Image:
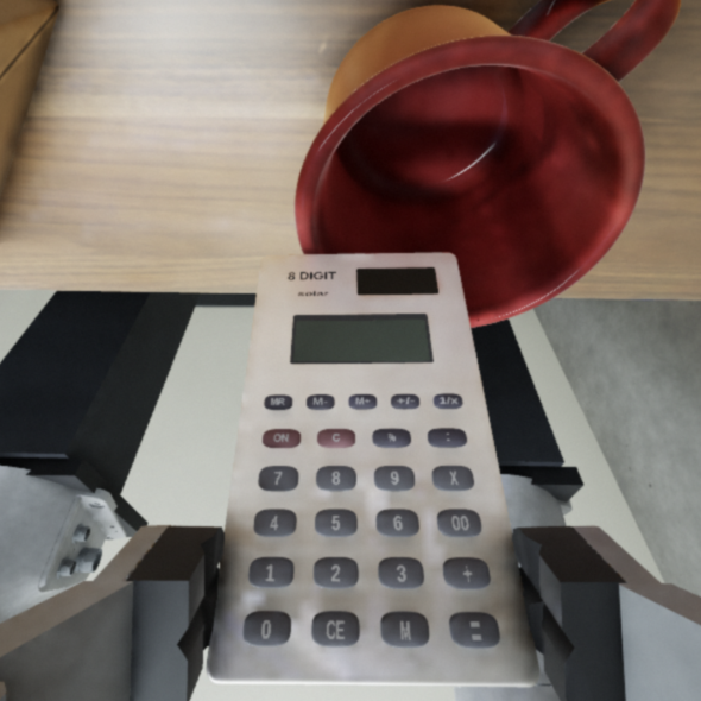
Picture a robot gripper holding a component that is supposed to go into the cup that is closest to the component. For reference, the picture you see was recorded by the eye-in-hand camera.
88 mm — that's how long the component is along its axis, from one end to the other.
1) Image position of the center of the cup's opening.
(460, 226)

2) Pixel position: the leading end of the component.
(359, 257)

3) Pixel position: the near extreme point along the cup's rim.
(449, 67)

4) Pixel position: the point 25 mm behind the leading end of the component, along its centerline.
(360, 336)

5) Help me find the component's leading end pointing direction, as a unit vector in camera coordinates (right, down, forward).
[0.02, -0.82, 0.57]

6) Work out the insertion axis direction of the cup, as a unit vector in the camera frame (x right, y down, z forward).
[0.02, -0.66, 0.75]

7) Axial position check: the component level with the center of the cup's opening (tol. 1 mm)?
yes

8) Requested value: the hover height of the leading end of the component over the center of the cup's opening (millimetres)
0.6

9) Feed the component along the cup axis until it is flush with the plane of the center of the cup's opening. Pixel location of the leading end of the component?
(359, 256)

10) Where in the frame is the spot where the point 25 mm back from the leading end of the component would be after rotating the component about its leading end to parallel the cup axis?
(361, 323)

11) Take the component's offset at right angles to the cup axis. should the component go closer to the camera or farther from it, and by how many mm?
closer to the camera, 4.0 mm

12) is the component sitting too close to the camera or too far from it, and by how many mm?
too far from the camera, 4.0 mm

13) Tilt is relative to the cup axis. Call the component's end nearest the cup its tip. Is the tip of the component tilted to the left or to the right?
The tip is tilted to the right.

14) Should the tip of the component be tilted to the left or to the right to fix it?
The tip should be tilted to the left.

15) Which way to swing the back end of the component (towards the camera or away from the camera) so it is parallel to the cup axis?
towards

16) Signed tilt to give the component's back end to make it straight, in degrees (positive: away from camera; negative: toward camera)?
-14°

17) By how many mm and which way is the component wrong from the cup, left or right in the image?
29.0 mm left

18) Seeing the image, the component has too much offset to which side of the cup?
The left
